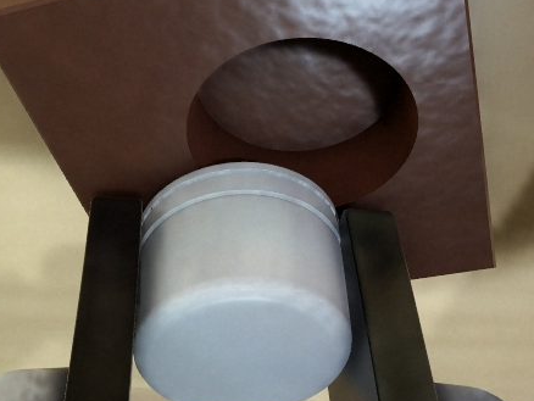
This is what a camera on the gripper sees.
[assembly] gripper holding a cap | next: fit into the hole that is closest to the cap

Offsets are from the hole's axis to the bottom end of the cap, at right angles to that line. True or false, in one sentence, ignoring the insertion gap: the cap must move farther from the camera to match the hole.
False, it must not move farther from the camera.
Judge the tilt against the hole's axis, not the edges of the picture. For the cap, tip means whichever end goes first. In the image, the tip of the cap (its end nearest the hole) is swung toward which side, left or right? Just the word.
left
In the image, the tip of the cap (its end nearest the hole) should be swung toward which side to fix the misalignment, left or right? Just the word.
right
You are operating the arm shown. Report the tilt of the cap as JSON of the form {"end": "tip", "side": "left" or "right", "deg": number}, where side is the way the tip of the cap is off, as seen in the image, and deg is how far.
{"end": "tip", "side": "left", "deg": 5}
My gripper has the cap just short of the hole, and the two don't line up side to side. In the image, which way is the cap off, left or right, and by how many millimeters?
Left, 9 mm
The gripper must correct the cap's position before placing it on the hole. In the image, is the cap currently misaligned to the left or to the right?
To the left
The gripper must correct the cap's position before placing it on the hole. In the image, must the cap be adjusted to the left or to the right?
To the right
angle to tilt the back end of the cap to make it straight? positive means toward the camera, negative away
-2°
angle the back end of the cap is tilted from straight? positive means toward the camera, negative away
+2°
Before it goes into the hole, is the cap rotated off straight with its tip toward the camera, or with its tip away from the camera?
It's rotated with its tip away from the camera.
